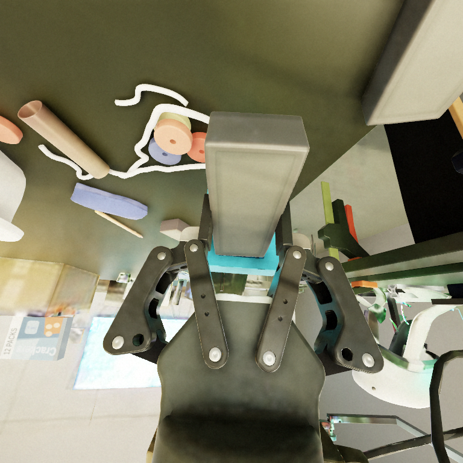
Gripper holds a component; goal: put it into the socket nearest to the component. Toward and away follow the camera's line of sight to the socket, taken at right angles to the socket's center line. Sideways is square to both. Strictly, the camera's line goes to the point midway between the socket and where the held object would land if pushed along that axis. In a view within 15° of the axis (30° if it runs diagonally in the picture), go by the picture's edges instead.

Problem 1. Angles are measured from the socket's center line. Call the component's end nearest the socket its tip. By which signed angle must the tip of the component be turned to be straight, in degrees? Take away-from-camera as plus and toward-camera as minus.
+8°

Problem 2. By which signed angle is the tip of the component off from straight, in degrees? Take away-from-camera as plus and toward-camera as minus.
-8°

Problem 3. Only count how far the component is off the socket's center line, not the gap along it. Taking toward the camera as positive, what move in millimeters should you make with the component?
-3.5 mm

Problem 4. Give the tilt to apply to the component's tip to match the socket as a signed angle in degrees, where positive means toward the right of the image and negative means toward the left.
-8°
